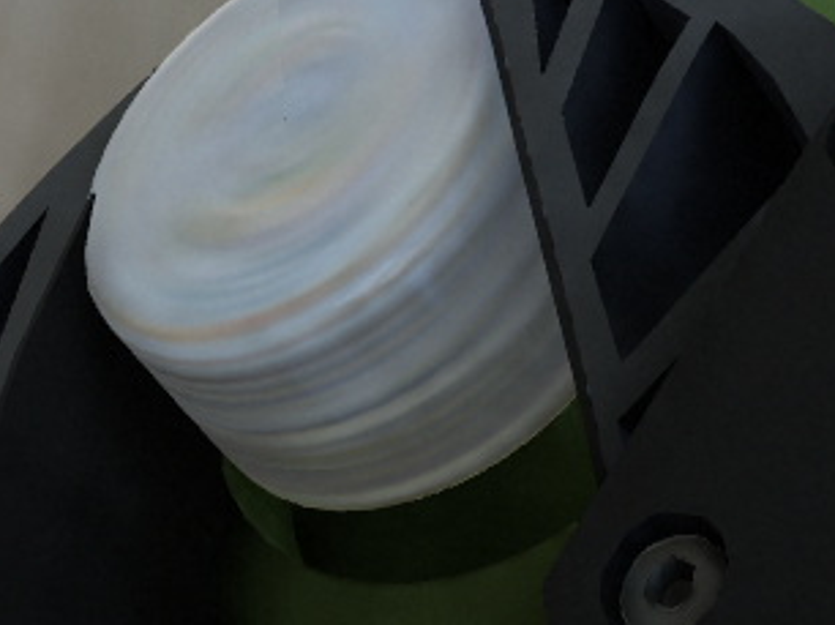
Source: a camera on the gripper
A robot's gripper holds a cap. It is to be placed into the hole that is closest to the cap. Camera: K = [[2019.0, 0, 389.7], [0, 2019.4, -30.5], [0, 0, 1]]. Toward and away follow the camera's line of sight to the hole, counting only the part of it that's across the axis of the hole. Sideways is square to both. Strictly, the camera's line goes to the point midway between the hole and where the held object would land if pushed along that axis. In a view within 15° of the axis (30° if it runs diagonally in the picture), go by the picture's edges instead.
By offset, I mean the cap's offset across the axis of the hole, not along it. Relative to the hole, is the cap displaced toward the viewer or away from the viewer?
Away from the viewer
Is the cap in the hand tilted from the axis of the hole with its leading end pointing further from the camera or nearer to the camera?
nearer
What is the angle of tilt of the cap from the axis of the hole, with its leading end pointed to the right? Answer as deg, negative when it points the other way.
+4
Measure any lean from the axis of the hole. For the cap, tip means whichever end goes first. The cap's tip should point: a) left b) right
a
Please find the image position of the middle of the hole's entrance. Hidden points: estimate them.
[460, 323]
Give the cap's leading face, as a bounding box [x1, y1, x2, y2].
[216, 76, 666, 516]
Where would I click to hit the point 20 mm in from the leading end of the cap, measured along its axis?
[290, 124]
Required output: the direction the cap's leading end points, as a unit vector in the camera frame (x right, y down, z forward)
[0.52, 0.65, 0.55]
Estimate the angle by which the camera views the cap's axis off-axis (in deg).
49 degrees
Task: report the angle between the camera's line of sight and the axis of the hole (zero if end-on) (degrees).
45 degrees
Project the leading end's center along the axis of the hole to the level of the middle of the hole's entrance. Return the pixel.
[449, 304]
